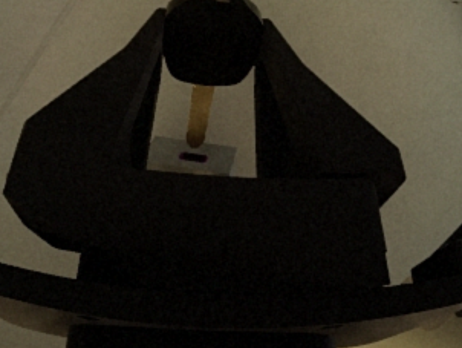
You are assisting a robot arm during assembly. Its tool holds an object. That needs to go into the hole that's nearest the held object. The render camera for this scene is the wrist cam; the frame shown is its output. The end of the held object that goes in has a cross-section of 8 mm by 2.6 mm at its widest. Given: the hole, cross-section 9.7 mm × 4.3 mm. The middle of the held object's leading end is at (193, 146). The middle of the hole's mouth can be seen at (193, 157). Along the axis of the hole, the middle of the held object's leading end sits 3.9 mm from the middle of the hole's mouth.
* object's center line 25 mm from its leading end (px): (200, 105)
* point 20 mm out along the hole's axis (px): (191, 119)
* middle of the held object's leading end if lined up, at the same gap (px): (192, 150)
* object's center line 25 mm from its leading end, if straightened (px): (192, 97)
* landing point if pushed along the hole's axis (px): (194, 154)

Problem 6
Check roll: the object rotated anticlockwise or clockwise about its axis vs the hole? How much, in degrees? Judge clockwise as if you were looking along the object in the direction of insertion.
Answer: Can't tell exactly from this view: somewhere between 9° anticlockwise and 40° anticlockwise. A closer look or another angle would help.

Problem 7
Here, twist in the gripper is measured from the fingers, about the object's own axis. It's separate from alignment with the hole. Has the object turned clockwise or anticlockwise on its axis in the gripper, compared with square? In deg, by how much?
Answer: Hard to tell from this view: probably between 25° clockwise and 5° anticlockwise. I'd look again from closer, or from another side.

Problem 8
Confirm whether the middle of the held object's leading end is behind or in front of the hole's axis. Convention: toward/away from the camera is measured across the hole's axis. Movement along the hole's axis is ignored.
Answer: behind

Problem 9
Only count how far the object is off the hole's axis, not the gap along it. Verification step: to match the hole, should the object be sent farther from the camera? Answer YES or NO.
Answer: NO

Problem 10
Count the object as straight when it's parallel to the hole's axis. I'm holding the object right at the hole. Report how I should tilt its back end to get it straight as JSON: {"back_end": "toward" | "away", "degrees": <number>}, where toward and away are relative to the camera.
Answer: {"back_end": "away", "degrees": 12}

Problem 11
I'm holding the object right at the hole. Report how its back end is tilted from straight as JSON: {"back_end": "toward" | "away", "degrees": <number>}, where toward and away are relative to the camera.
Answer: {"back_end": "toward", "degrees": 12}

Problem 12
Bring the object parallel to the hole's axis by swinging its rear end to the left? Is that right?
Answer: yes

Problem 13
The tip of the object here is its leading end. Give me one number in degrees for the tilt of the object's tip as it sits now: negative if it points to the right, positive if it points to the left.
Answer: +7°
